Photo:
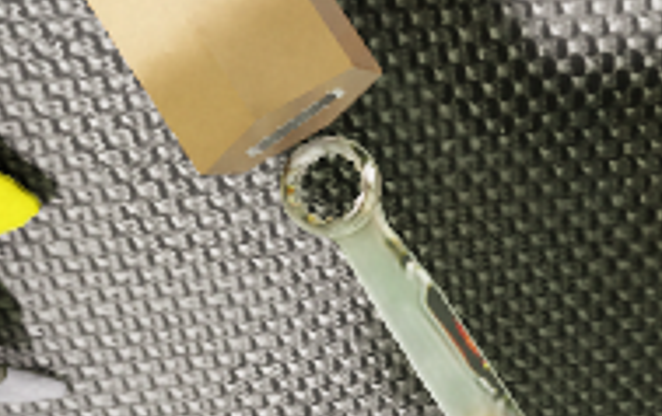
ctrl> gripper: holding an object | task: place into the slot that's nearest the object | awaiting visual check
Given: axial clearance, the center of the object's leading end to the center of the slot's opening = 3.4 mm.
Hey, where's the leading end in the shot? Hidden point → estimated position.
(304, 144)

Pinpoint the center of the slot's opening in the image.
(295, 122)

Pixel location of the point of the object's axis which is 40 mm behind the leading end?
(438, 357)

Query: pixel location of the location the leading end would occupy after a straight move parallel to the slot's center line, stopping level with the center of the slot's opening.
(293, 127)

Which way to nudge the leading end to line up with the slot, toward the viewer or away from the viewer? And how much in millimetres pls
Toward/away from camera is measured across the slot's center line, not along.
Can't tell exactly from this view: probably between 8.0 mm toward and 4.0 mm away. A closer look or another angle would help.

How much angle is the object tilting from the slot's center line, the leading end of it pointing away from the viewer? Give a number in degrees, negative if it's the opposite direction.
2

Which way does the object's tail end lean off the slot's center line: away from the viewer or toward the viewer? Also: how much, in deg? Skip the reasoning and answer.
toward, 2°

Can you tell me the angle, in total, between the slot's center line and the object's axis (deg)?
2°
